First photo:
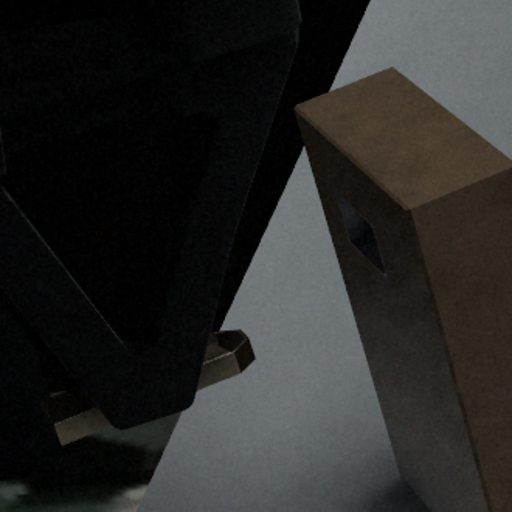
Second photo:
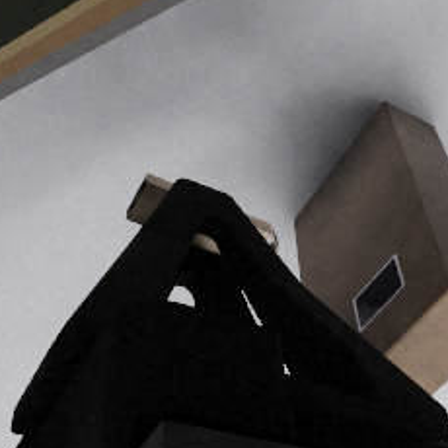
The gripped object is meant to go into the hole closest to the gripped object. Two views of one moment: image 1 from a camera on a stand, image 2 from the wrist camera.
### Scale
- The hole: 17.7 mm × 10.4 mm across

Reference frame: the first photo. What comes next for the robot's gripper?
Roll the gripped object 6 degrees clockwise, as seen from its back end. Move the gripped object 10 mm up in the image. Then push it straight in.
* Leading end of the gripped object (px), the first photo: [248, 344]
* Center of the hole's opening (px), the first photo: [360, 233]
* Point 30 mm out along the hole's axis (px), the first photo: [207, 297]
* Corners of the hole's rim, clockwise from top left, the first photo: [336, 192], [371, 226], [386, 276], [350, 241]
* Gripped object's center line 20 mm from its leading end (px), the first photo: [143, 386]
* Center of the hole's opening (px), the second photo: [377, 293]
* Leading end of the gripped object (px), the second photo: [273, 250]
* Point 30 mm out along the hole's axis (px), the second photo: [275, 253]
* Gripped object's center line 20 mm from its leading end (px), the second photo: [203, 222]
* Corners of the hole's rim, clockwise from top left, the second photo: [394, 256], [402, 285], [360, 329], [355, 300]
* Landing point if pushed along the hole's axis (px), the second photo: [359, 284]
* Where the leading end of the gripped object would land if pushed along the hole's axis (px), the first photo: [384, 286]

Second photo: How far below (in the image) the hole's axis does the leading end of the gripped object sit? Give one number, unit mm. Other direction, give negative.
0
